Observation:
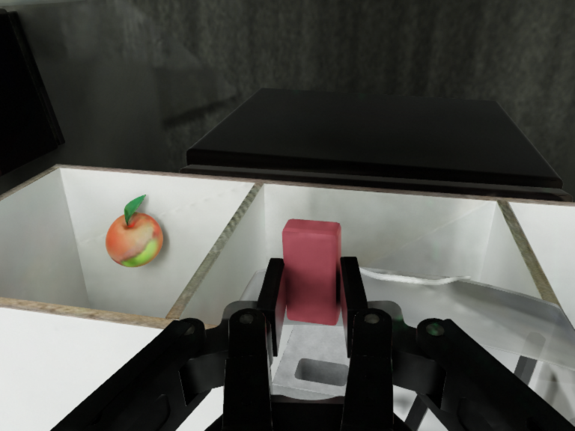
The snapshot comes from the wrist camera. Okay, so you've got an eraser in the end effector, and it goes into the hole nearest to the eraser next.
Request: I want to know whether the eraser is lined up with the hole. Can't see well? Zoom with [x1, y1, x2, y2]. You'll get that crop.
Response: [170, 131, 470, 431]
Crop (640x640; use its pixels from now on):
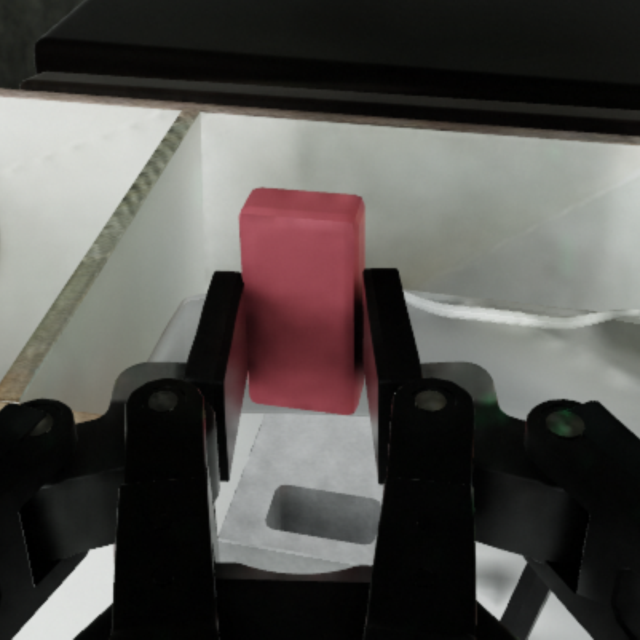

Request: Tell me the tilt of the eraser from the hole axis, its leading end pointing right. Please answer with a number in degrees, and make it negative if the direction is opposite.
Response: 1

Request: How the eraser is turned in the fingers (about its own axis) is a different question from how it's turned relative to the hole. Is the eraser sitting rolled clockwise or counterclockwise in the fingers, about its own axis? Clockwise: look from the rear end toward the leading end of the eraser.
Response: clockwise

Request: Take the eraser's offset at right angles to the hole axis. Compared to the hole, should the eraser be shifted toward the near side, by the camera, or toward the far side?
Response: Toward the far side, 5.5 mm.

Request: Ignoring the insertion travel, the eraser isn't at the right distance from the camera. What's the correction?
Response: Move it farther from the camera.

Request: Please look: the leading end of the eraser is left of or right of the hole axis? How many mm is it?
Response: left, 3.5 mm

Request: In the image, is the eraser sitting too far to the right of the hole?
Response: No

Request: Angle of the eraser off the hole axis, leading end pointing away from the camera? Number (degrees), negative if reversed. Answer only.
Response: 1

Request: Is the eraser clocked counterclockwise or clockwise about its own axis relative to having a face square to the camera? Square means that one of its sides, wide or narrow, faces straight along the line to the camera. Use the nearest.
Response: clockwise

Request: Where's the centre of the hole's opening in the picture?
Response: (323, 513)

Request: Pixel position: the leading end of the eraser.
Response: (307, 394)

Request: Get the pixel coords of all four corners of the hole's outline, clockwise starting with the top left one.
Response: (277, 483), (383, 499), (373, 546), (262, 527)

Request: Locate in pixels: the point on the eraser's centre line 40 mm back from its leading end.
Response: (302, 220)

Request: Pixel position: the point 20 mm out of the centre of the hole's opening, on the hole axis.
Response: (324, 442)

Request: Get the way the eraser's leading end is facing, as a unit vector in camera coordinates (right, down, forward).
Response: [0.05, 0.89, 0.45]

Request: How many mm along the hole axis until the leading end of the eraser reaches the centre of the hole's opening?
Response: 36.6 mm

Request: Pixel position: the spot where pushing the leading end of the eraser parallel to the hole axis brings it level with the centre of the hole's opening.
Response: (307, 531)

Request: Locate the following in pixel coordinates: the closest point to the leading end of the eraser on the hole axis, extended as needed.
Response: (324, 378)

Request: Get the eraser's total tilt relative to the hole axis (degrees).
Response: 1°
